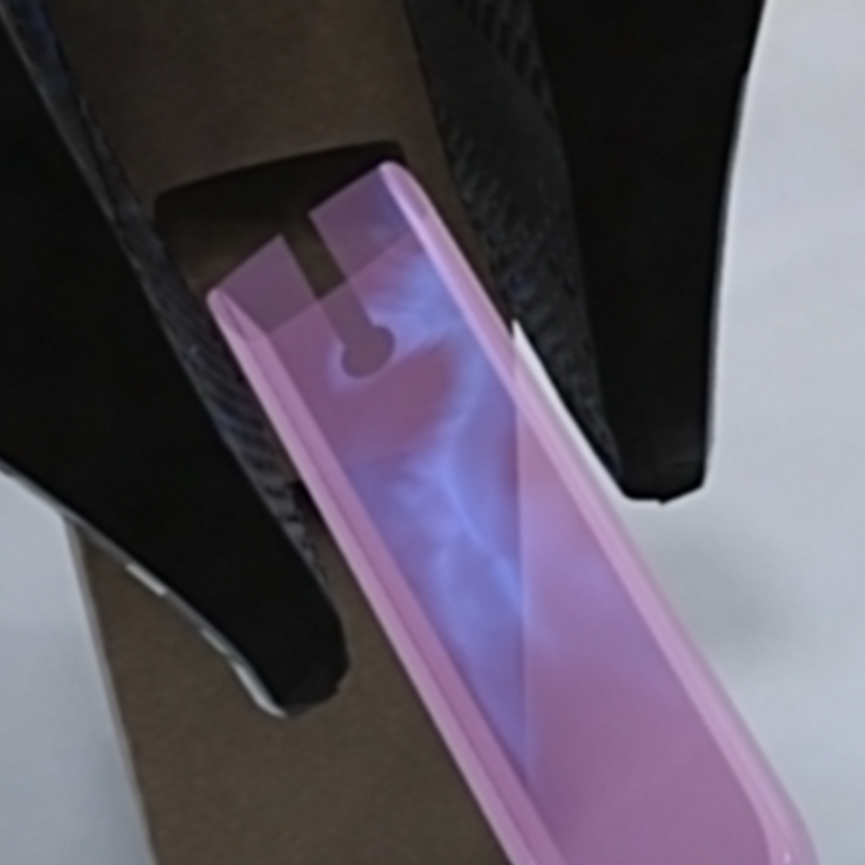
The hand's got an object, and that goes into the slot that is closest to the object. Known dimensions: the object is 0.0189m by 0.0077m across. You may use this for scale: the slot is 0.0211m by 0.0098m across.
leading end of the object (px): [320, 253]
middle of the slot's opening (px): [286, 210]
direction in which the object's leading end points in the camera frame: [-0.44, -0.53, 0.72]
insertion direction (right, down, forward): [-0.43, -0.52, 0.74]

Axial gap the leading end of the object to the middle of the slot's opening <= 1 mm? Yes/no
no
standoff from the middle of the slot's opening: 5.0 mm
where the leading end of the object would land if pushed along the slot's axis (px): [302, 221]

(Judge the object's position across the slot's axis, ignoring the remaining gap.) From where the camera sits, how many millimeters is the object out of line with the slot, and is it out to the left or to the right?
0.7 mm, to the right

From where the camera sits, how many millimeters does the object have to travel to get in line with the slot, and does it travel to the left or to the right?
0.7 mm, to the left

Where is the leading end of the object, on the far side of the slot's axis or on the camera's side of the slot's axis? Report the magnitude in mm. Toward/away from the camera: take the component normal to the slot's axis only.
1.8 mm to the far side

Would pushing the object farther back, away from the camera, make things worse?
Yes

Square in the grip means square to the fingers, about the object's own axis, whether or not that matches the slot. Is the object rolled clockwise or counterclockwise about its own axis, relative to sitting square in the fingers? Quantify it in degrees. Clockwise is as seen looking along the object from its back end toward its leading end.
15 degrees counterclockwise

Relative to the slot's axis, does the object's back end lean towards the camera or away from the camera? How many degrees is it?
1 degree away

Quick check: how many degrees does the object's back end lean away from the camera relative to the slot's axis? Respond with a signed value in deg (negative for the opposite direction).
1

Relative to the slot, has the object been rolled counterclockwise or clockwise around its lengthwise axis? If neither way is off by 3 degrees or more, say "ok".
counterclockwise

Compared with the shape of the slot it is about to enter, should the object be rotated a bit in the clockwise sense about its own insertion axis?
Yes
